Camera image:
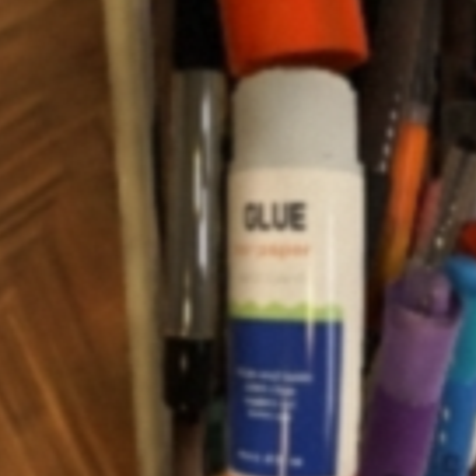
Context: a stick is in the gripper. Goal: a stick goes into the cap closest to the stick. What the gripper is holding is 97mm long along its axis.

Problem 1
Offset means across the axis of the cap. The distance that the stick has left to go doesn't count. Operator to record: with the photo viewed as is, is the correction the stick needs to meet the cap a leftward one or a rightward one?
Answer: Rightward
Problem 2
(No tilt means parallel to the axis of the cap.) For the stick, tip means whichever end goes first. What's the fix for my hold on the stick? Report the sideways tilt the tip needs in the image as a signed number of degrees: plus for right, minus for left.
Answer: -6°
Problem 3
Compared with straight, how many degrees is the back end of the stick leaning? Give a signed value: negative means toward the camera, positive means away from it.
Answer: -5°
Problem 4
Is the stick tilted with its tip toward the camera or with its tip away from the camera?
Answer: It's tilted 5° with its tip away from the camera.
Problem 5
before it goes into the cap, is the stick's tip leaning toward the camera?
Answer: no
